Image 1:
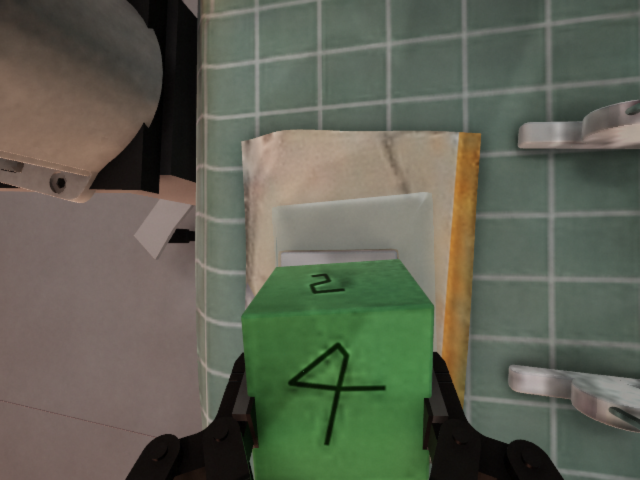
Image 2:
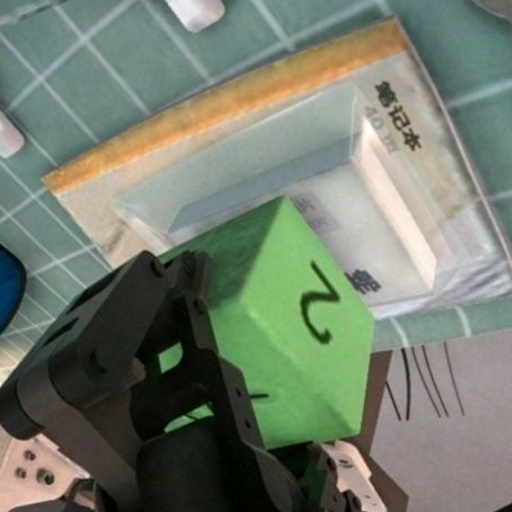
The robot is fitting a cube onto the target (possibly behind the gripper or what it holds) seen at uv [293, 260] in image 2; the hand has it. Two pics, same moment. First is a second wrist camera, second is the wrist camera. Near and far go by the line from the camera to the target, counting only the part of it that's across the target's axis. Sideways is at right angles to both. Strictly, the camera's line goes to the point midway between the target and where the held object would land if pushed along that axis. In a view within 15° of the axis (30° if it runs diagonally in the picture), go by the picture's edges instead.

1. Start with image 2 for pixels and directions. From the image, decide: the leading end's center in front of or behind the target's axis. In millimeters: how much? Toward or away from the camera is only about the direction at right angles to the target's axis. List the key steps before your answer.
Image 2: leading end at [261, 286], target at [293, 260]
Image 1: leading end at [338, 324], target at [338, 335]
Let g be the gap along the axis, d the offset away from image 2's camera, and s the offset to the right in image 2
s ≈ -8.7 mm
In image 2 it looks 15.3 mm out along the axis: 0.77 g + 0.64 d + 0.02 s = 15.3
In image 1 it looks -2.7 mm across the axis (right is positive): -0.94 d - 0.35 s = -2.7
Solving: g = 15.0 mm, d = 6.1 mm
Answer: Behind, 6.1 mm

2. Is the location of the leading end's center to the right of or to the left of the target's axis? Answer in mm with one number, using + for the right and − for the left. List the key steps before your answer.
Leading end at [261, 286], target at [293, 260]
Gap along the axis ≈ 15.0 mm
Pushed straight on, it lands at [271, 261]
Its miss has a component of 19.9 px to the left
Scale that way ≈ 2.28 px/mm
Offset = 19.9 / 2.28 = 8.7 mm
Answer: -8.7

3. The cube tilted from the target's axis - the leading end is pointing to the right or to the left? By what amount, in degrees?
Left, 1°

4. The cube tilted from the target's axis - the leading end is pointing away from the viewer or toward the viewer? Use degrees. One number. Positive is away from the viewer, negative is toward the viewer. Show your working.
Leading end at [261, 286]
30 mm back along its center line: [243, 333]
If it were straight, that would be at [238, 344]
The difference has a component of 9.5 px toward the viewer
At about 1.27 px/mm, that's 9.5 / 1.27 = 7.5 mm
Its tail end leans asin(7.5 / 30) = 14° that way, so its leading end points away from the viewer
Answer: 14

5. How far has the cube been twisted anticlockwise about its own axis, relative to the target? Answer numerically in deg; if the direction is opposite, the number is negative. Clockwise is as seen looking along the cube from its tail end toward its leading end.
-1
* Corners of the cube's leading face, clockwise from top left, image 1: [274, 261], [400, 258], [399, 384], [282, 384]
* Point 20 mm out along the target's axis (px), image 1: [332, 345]
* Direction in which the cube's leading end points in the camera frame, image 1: [0.06, -0.19, 0.98]
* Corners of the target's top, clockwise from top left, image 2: [152, 232], [354, 148], [449, 294], [254, 332]
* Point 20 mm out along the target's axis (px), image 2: [280, 295]
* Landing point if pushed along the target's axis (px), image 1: [342, 318]
